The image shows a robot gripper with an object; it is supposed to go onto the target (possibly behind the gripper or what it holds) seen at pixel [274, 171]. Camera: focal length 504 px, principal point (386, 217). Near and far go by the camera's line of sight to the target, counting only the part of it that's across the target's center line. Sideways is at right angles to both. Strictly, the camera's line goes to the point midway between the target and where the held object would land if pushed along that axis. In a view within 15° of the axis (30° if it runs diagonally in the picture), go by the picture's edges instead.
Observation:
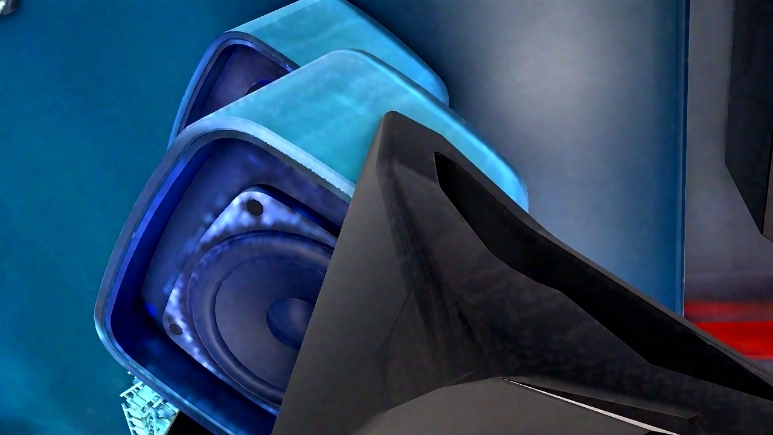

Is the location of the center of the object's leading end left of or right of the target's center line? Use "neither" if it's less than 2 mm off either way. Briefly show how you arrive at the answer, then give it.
Leading end at (373, 202), target at (274, 171)
Gap along the axis ≈ 6.5 mm
Pushed straight on, it lands at (380, 191)
Its miss has a component of 93.3 px right
Scale that way ≈ 3.17 px/mm
Offset = 93.3 / 3.17 = 29.4 mm
So: right

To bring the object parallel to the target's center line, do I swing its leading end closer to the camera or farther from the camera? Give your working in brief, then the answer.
Leading end at (373, 202)
50 mm back along its center line: (312, 301)
If it were straight, that would be at (299, 316)
The difference has a component of 18.7 px closer to the camera
At about 3.02 px/mm, that's 18.7 / 3.02 = 6.2 mm
Its tail end leans asin(6.2 / 50) = 7° that way, so its leading end points farther from the camera
So: closer
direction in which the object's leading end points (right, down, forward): [0.24, -0.45, 0.86]
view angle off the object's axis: 30°
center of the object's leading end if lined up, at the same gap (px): (264, 180)
